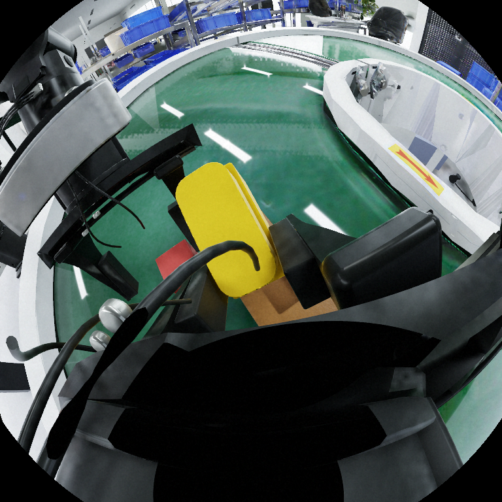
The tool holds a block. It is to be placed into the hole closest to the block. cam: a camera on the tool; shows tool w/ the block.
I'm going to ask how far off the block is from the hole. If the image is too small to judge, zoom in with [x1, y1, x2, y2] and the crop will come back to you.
[160, 80, 390, 310]
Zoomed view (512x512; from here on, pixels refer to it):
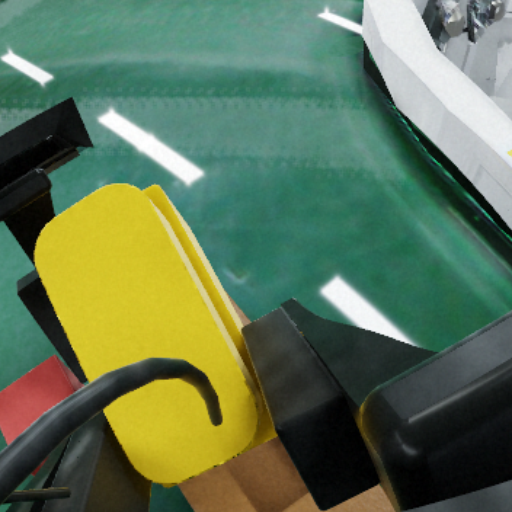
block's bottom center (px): [191, 339]
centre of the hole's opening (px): [250, 425]
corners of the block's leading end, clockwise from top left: [103, 275], [188, 225], [287, 410], [194, 456]
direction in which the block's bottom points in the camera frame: [0.16, -0.05, 0.99]
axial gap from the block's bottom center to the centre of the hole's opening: 3.98 cm
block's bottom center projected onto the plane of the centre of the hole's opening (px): [206, 386]
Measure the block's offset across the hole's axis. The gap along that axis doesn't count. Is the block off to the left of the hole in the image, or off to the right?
It's off to the left.
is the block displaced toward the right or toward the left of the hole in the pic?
toward the left
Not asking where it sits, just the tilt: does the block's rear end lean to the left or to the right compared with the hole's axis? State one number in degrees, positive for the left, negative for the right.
7
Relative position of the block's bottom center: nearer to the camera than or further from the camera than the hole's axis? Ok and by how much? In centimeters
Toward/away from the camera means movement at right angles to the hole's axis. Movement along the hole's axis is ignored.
further, 1.85 cm
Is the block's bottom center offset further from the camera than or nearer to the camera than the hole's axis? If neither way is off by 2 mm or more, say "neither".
further
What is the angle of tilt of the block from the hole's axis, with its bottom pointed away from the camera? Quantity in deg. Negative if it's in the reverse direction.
23
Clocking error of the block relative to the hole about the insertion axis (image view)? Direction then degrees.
CW 9 deg
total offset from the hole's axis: 2.27 cm
